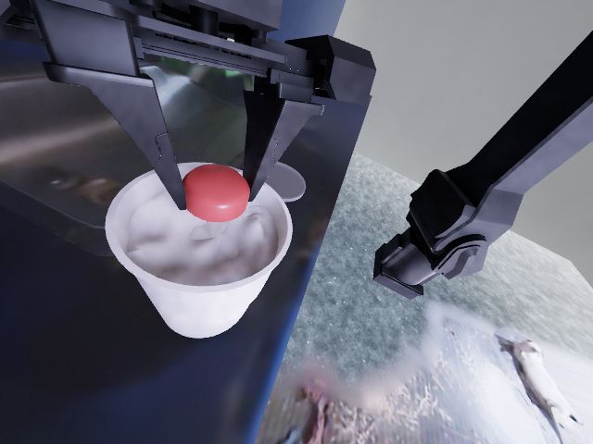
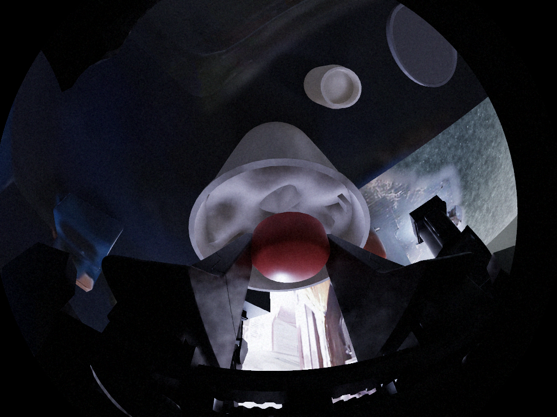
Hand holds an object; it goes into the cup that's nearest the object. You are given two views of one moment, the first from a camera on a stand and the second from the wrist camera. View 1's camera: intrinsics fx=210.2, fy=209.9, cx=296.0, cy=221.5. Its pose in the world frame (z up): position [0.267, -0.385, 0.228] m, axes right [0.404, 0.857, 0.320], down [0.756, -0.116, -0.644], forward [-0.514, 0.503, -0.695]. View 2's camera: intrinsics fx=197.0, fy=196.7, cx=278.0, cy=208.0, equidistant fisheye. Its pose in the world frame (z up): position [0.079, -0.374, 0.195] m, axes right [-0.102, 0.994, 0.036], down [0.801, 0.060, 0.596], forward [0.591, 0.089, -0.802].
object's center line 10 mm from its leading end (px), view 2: (290, 254)
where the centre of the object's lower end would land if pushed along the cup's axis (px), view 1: (216, 202)
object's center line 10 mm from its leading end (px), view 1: (217, 188)
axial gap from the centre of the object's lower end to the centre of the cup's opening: 0.0036 m
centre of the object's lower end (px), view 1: (216, 199)
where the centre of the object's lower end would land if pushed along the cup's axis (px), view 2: (288, 236)
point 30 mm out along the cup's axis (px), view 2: (283, 290)
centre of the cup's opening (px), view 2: (280, 246)
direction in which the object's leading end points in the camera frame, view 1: [-0.32, 0.63, 0.71]
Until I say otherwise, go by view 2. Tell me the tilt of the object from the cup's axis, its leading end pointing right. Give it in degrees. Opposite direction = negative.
1
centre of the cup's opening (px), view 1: (213, 212)
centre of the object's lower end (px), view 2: (289, 240)
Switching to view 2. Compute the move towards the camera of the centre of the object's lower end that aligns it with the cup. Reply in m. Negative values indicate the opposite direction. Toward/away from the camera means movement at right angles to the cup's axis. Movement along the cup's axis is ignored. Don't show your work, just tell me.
-0.0084
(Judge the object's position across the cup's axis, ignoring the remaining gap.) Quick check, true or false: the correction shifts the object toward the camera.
False
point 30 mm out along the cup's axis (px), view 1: (216, 177)
